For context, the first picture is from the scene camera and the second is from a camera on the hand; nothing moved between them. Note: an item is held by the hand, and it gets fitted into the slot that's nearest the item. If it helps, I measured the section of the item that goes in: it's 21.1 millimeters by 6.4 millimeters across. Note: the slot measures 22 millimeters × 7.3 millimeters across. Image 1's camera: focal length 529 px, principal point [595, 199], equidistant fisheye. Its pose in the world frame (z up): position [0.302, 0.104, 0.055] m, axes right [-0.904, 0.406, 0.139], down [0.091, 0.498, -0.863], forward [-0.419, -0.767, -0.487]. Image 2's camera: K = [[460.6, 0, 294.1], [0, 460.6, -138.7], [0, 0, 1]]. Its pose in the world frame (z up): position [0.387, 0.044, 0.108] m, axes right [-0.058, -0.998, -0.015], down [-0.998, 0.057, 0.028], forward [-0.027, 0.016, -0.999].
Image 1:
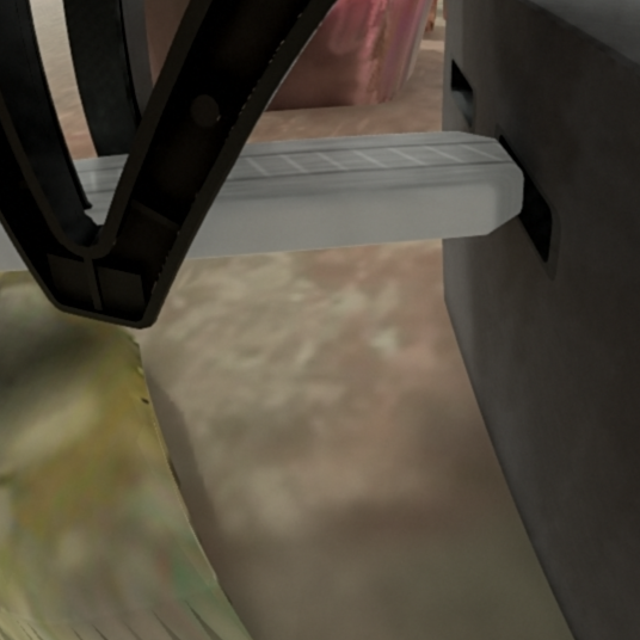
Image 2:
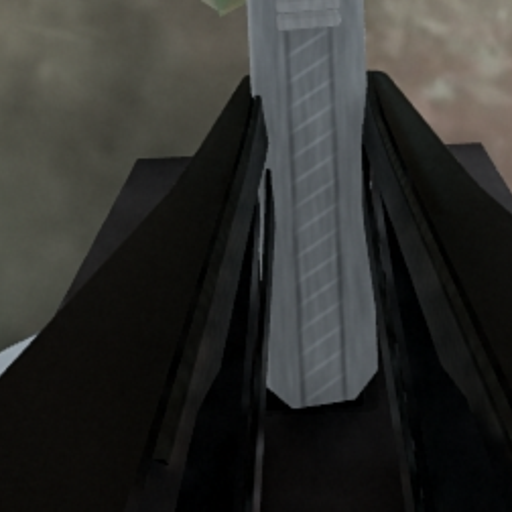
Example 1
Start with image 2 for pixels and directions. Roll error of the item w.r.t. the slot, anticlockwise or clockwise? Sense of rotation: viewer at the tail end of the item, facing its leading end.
anticlockwise
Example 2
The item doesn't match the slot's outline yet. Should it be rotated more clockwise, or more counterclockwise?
It should be rotated more clockwise.
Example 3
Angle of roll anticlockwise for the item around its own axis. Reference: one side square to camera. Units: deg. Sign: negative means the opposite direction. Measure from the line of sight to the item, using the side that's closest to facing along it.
+6
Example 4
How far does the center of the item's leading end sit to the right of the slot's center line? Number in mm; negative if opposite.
+2.9
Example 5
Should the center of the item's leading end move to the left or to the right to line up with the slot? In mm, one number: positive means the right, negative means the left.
-2.9
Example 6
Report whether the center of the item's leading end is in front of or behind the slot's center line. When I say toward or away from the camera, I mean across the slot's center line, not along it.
in front
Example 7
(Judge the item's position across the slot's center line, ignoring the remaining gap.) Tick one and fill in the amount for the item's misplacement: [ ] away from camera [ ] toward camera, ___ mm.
Toward camera, 1.2 mm
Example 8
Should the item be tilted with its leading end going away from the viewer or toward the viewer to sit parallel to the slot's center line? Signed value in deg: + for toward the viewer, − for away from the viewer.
+1
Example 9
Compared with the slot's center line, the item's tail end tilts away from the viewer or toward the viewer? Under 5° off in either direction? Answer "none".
none
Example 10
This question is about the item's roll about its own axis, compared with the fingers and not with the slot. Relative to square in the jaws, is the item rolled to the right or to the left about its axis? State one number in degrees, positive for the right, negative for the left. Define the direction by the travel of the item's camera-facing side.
+5
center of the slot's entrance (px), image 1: [520, 192]
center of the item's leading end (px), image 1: [510, 174]
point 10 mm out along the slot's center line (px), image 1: [441, 199]
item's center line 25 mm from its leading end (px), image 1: [312, 187]
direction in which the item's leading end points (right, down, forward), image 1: [0.91, -0.07, 0.41]
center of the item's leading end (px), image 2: [321, 388]
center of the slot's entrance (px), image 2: [306, 385]
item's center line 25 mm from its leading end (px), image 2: [317, 262]
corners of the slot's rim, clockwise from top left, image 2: [251, 366], [361, 362], [366, 406], [247, 410]
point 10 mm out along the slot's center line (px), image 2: [303, 335]
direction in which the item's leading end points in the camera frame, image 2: [0.04, 1.00, 0.04]
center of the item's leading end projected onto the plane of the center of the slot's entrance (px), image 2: [321, 391]
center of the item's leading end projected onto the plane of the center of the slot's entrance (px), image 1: [514, 174]
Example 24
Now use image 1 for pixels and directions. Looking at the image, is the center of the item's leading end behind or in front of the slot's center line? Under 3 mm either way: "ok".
ok
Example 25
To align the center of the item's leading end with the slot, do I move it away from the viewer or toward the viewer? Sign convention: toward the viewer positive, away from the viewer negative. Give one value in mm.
+2.0
